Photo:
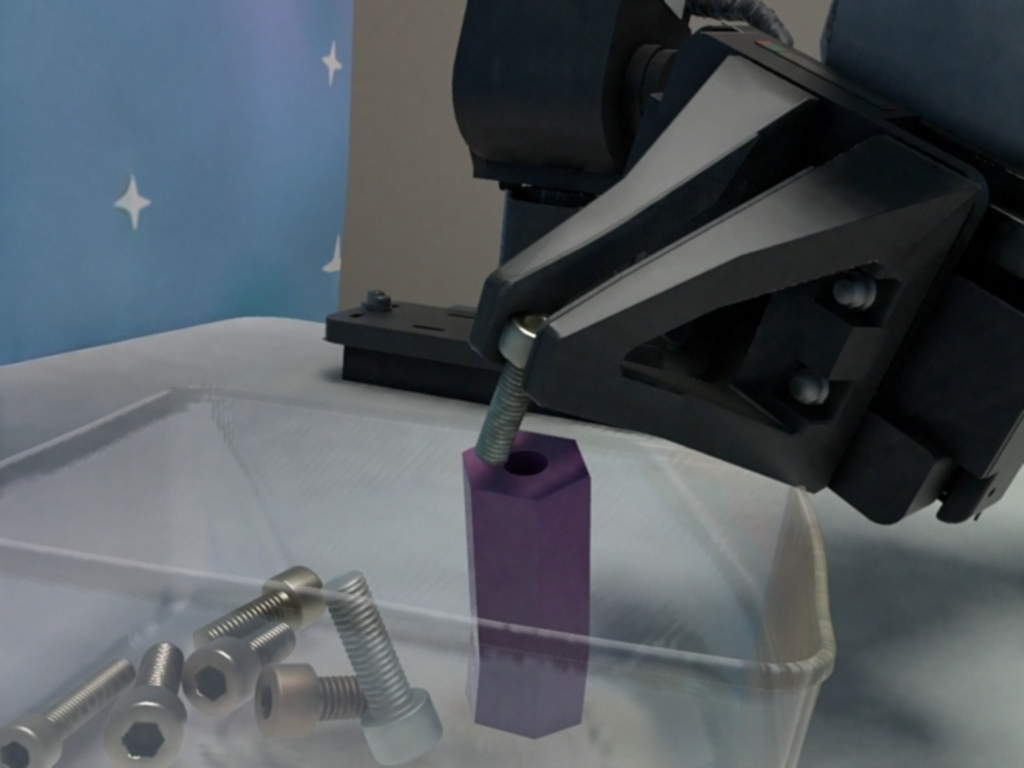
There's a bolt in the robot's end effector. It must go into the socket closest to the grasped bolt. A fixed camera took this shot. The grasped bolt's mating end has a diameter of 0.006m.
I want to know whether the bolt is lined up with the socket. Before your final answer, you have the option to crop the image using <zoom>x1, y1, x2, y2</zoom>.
<zoom>330, 280, 650, 600</zoom>
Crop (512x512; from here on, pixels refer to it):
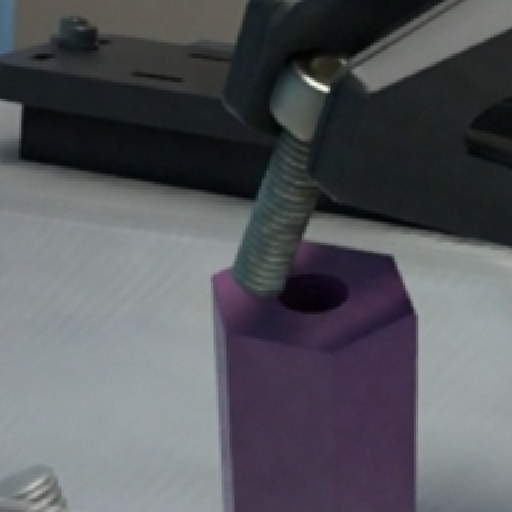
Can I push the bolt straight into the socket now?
No. Swing the bolt's rear end 19° to the left, pivoting on its leading end. Move the bolt 6.2 mm to the right and 6.4 mm further from the camera. Then guide it straight in.
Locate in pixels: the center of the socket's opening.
(312, 292)
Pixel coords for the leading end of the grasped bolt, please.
(255, 284)
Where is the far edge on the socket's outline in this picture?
(311, 273)
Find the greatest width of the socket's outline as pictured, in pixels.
74 px
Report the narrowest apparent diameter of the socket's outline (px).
40 px
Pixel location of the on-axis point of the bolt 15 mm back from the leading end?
(298, 168)
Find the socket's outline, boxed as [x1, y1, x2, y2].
[275, 273, 349, 313]
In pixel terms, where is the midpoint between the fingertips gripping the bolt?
(291, 94)
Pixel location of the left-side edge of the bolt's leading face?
(228, 277)
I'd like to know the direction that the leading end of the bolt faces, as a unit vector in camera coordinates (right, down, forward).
[-0.30, 0.82, 0.48]
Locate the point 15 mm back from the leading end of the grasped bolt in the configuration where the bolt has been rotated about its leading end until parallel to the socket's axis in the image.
(250, 160)
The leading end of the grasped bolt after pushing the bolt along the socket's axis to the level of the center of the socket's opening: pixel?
(257, 326)
